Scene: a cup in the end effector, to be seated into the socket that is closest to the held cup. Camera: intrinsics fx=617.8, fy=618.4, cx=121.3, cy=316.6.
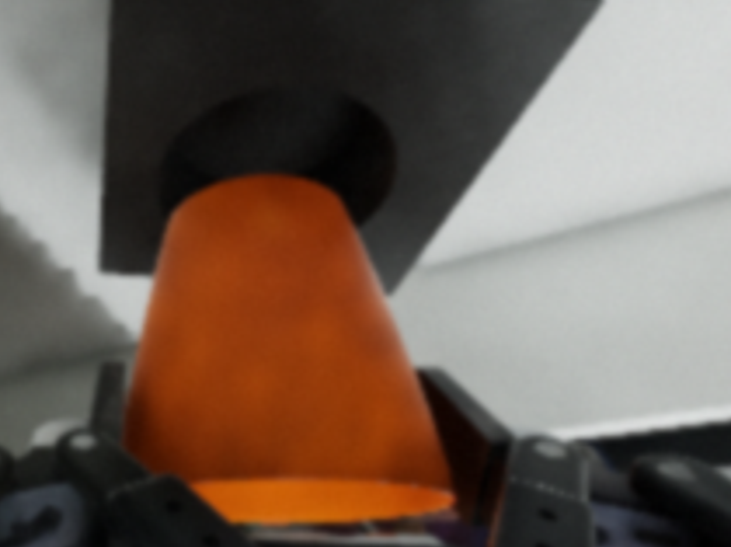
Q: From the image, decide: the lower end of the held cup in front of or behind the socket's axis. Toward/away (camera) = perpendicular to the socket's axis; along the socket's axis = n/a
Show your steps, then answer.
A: Leading end at (253, 225), socket at (272, 187)
Gap along the axis ≈ 18.6 mm
Pushed straight in, it lands at (249, 181)
Its miss has a component of 9.2 px toward the viewer
Scale that way ≈ 2.34 px/mm
Offset = 9.2 / 2.34 = 3.9 mm
So: In front
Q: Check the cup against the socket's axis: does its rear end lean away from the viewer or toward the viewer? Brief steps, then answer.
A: If it were straight, the cup would be seen about 48° from end-on
It's seen about 58° from end-on
Its rear end leans 58 - 48 = 10° away from the viewer, so its leading end points toward the viewer
So: Away
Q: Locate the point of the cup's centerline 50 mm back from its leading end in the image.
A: (266, 389)
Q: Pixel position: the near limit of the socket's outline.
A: (263, 89)
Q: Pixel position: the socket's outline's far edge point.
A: (278, 259)
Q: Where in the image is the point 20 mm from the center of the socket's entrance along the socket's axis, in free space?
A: (277, 235)
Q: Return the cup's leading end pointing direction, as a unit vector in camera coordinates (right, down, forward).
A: [0.02, -0.91, 0.41]
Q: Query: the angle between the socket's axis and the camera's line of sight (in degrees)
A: 45 degrees
